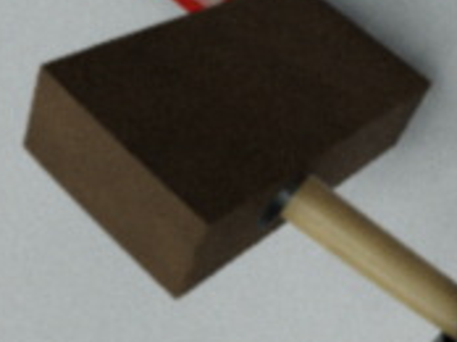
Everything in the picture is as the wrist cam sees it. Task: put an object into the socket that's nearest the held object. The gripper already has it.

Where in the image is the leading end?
(297, 196)
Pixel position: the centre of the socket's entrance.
(277, 205)
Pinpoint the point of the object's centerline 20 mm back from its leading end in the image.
(362, 244)
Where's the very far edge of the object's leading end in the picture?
(299, 198)
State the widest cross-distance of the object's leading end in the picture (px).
52
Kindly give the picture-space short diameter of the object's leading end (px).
7
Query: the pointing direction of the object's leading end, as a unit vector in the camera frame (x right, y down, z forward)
[-0.81, -0.58, 0.08]
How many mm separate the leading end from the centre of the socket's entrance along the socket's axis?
2 mm
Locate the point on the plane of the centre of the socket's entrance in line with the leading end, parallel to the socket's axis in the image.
(290, 189)
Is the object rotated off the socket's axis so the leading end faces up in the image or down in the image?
down
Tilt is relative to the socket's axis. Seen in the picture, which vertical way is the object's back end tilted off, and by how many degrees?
Up, 4°
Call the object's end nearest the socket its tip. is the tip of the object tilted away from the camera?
no
